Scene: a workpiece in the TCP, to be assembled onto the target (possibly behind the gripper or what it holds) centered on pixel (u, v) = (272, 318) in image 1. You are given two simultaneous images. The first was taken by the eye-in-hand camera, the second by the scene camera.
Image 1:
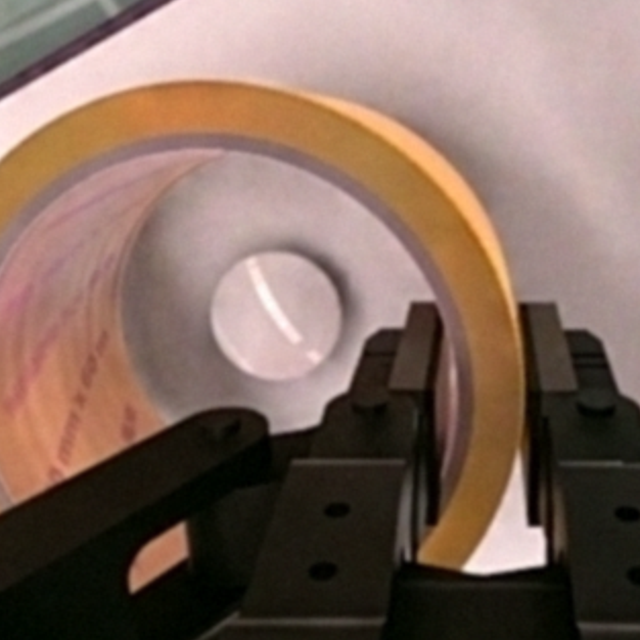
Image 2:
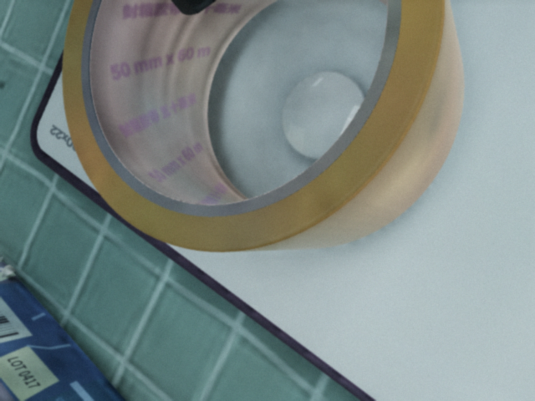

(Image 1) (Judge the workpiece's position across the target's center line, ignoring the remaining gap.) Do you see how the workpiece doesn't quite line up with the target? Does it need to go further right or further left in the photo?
It needs to go further left.
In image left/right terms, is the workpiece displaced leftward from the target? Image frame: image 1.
No
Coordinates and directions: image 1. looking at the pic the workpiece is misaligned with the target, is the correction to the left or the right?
to the left
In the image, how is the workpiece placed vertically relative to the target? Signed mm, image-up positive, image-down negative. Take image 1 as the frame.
+1 mm
